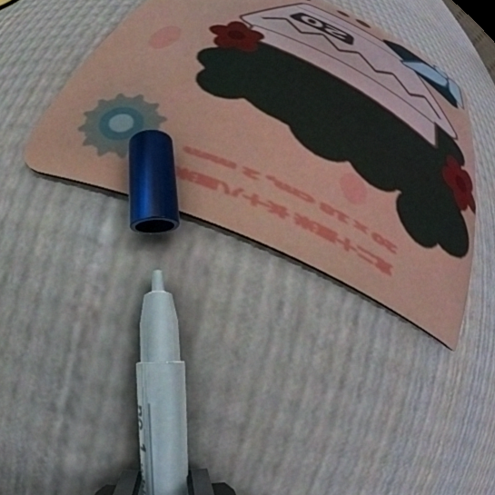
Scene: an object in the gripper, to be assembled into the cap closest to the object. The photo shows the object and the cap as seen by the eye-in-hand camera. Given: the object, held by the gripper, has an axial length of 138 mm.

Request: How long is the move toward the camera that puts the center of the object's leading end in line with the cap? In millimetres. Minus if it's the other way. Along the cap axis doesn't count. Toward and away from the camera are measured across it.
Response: 2.3

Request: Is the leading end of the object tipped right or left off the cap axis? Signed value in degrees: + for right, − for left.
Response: 1

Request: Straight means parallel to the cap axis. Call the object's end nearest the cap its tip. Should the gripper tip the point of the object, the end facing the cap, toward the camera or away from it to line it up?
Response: Toward the camera

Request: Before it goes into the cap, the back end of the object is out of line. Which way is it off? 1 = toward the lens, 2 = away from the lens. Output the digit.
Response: 1
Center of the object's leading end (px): (157, 271)
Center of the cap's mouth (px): (154, 226)
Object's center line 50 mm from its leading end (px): (163, 442)
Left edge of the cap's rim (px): (134, 227)

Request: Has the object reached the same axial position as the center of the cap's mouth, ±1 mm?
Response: No
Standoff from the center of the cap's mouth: 13.1 mm
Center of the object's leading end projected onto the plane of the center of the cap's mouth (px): (155, 229)
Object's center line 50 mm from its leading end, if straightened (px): (166, 438)
